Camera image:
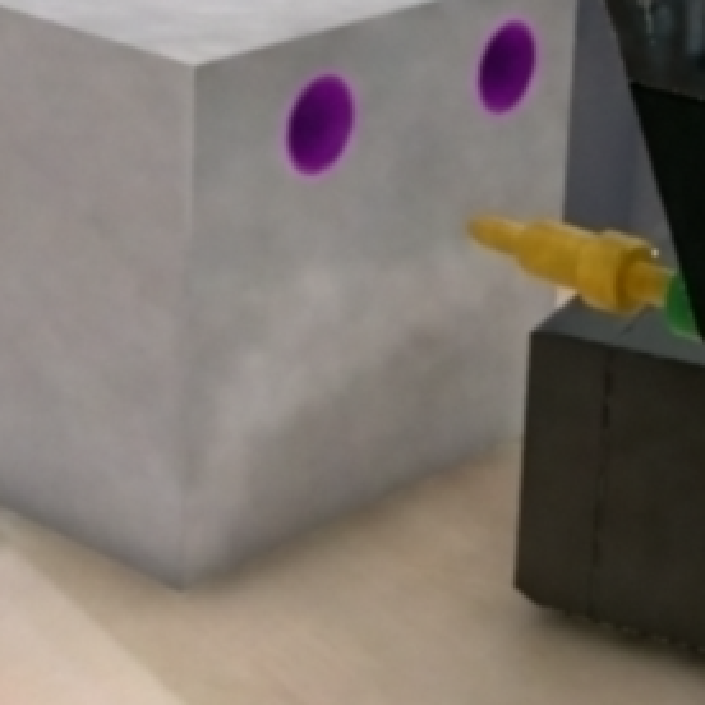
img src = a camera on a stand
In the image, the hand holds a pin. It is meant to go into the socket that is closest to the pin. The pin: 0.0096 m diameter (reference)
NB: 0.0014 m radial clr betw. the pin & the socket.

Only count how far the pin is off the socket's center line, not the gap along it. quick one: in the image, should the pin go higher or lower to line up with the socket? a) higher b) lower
a
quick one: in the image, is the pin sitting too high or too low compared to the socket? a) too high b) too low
b
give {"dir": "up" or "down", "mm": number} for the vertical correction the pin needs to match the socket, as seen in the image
{"dir": "up", "mm": 6.7}
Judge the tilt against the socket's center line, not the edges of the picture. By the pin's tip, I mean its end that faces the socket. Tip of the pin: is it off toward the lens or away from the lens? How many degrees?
Away from the lens, 5°
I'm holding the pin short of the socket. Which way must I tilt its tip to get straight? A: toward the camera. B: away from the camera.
A
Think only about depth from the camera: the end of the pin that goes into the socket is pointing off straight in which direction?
Away from the camera
